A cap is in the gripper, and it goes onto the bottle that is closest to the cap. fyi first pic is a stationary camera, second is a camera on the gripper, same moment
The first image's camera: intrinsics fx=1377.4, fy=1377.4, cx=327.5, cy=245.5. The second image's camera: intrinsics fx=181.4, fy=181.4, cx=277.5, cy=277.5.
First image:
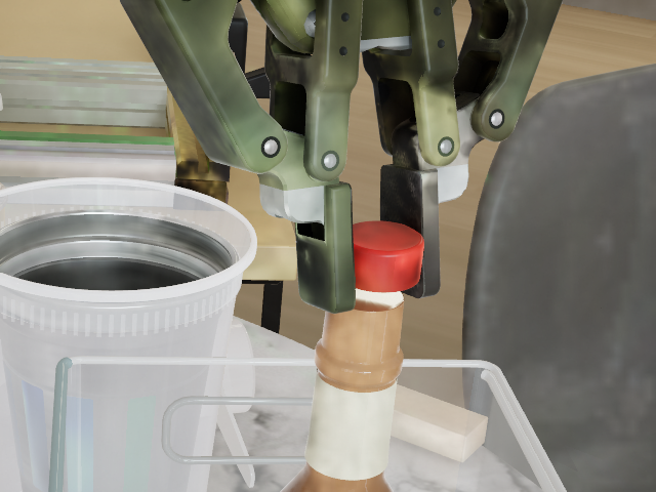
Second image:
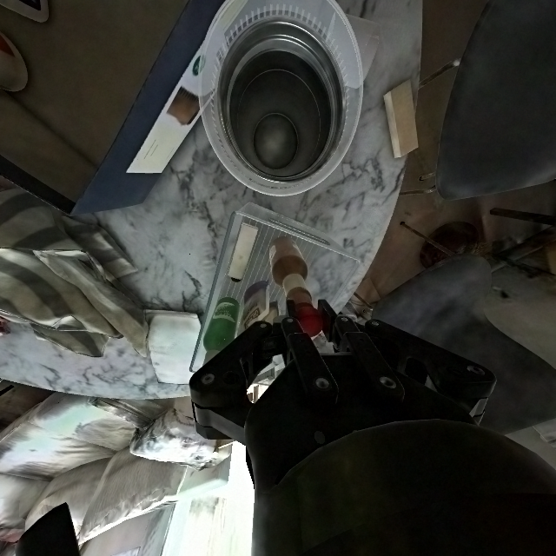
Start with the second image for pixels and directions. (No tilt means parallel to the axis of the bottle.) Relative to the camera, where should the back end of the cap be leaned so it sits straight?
Away from the camera

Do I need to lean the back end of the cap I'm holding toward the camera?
No.

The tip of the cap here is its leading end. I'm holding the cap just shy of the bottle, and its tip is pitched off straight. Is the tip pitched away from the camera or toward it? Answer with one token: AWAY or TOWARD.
AWAY

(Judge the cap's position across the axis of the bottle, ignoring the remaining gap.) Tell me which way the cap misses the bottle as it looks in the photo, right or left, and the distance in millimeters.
Right, 2 millimeters

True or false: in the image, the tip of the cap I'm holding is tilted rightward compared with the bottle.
True

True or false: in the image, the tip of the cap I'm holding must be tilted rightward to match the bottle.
False

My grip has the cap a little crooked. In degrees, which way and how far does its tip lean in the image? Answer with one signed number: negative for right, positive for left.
-2°

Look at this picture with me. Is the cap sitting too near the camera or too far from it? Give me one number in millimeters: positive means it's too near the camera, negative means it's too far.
-2 mm

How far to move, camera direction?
2 mm toward the camera.
